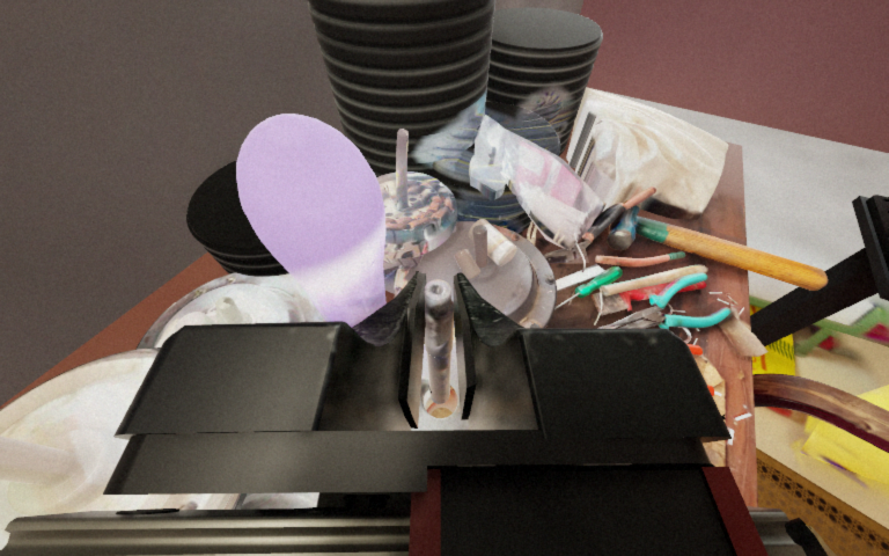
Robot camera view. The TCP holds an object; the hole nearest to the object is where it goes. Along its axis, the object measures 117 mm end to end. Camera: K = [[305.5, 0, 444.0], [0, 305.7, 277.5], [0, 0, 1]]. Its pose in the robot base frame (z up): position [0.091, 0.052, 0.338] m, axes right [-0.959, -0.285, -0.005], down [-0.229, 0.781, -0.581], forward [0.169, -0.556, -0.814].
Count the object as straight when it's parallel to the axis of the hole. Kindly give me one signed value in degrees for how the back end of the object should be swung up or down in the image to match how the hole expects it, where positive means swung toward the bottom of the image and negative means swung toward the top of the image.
+7°
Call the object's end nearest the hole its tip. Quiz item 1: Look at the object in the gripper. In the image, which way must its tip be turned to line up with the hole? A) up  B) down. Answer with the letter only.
A
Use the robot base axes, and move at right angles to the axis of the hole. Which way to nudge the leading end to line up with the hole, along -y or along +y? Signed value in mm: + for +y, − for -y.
-2.0
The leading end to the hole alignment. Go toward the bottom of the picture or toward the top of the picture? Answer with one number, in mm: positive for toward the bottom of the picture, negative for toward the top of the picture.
-2.0
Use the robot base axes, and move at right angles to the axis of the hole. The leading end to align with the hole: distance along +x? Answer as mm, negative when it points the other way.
0.6
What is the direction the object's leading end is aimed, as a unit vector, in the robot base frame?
[-0.03, 0.12, -0.99]
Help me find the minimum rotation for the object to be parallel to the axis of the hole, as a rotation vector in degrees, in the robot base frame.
[-7, -2, 0]
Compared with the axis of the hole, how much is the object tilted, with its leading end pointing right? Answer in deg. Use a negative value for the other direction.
0
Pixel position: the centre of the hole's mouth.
[440, 399]
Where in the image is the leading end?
[440, 394]
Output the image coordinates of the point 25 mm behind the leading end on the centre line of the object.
[439, 379]
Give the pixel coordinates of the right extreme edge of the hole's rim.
[458, 399]
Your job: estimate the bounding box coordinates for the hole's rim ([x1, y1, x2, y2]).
[423, 381, 458, 418]
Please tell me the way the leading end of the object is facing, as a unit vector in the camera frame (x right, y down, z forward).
[0.00, 0.68, 0.74]
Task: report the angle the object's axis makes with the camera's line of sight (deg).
22
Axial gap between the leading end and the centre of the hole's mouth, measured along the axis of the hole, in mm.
Unclear when looking along the axis: about 0 to 27 mm. A look from the side would help.
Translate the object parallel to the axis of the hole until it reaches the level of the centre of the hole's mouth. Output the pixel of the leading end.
[440, 402]
